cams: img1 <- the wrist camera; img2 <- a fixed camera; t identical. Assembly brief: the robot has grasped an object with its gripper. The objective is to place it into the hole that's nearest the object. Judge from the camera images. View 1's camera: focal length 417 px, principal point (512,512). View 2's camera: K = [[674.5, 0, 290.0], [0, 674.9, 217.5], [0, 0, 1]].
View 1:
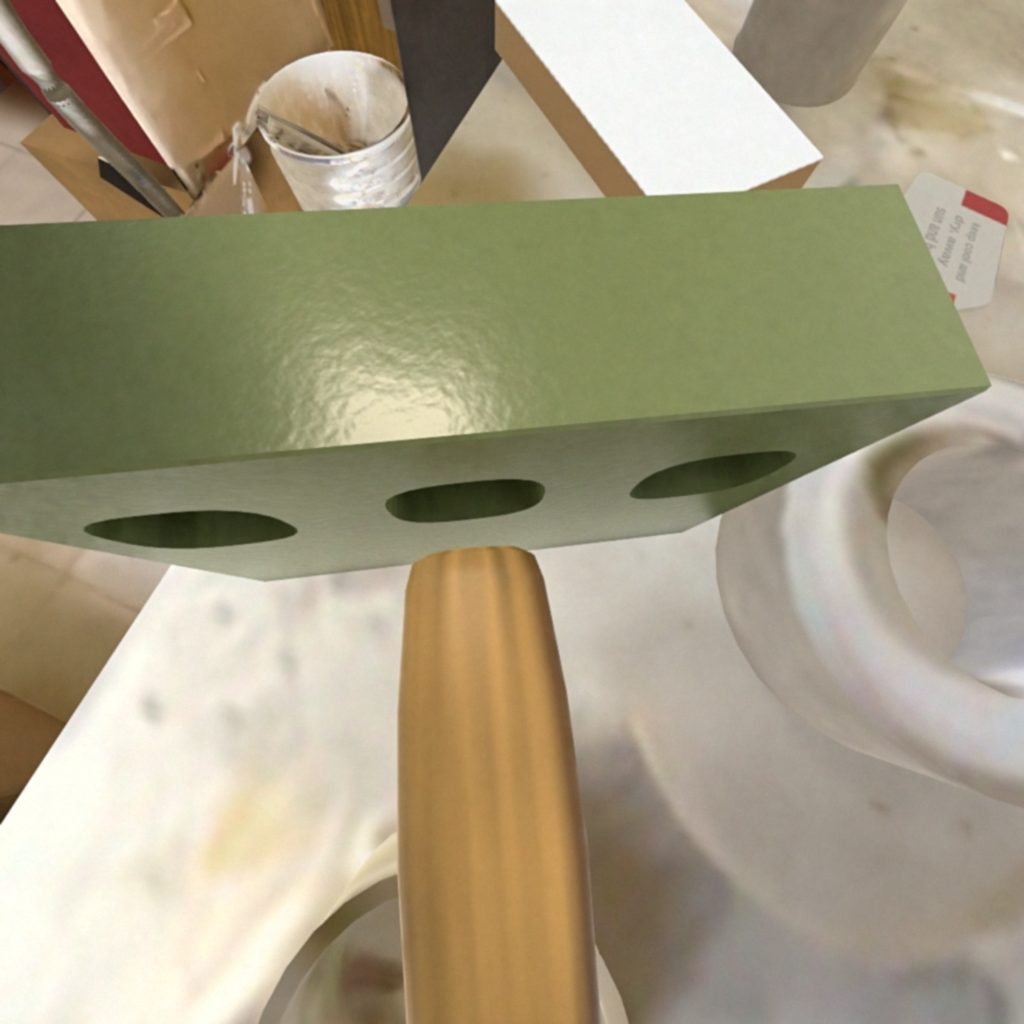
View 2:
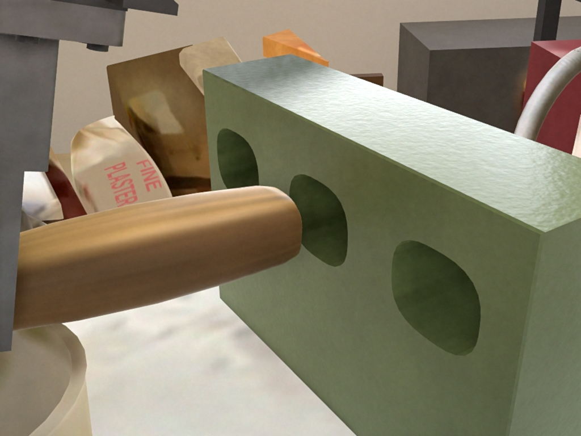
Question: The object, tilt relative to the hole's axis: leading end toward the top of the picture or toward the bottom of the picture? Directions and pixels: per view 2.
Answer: down
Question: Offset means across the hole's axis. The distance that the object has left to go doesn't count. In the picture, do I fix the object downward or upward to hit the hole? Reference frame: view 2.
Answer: Fix it downward in the picture.
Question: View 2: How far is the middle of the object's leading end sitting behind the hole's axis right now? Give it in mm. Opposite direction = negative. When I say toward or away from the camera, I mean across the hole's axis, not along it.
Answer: -2.0
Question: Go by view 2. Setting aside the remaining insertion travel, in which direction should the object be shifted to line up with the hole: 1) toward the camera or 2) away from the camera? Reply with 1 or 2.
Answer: 2
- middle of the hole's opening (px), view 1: (467,503)
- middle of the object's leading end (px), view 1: (474,556)
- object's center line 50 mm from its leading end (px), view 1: (496,878)
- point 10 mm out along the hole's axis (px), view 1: (472,552)
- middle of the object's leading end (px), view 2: (286,220)
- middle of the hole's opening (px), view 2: (316,220)
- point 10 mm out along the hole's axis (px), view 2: (289,228)
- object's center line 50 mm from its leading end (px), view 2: (122,258)
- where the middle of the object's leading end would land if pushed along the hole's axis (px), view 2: (317,210)
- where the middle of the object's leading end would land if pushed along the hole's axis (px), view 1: (468,498)
